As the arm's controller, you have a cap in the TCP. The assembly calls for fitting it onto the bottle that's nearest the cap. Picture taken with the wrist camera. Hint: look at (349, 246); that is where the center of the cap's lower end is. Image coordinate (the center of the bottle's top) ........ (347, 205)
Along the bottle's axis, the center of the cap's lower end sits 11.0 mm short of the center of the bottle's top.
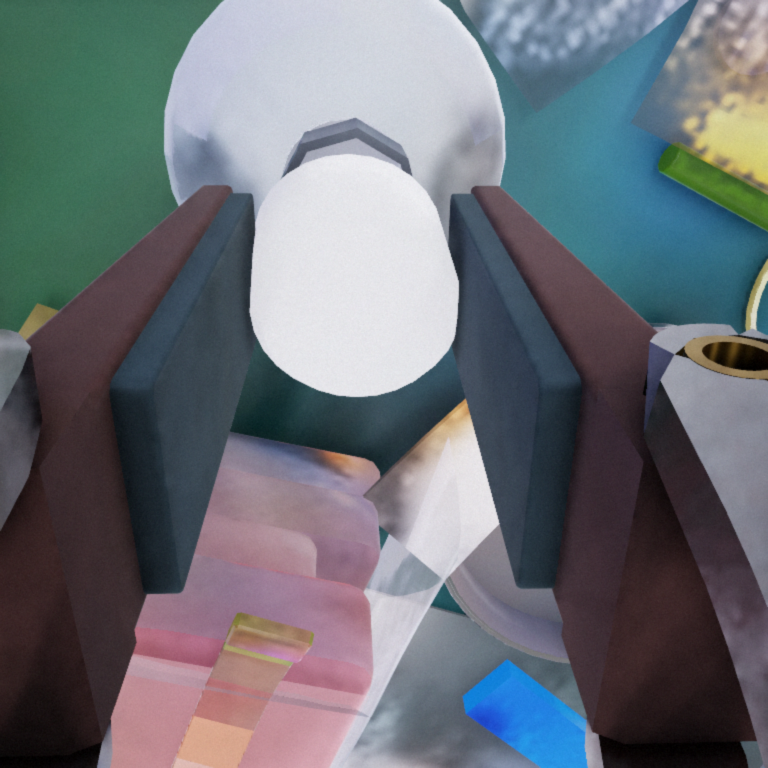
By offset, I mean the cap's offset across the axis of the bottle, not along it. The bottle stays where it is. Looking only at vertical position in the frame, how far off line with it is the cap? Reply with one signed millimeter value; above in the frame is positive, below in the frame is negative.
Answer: -3.7 mm
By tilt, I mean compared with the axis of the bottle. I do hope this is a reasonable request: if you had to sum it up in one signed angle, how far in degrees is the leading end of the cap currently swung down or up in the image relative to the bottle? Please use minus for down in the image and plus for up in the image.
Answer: +13°
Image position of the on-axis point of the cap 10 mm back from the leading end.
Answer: (349, 280)
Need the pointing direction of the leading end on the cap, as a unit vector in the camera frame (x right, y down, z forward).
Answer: [-0.04, -0.62, 0.79]
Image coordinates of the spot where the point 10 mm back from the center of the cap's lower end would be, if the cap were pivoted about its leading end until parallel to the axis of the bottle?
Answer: (349, 265)
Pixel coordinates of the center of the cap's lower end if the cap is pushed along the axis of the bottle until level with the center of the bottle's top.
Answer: (348, 228)
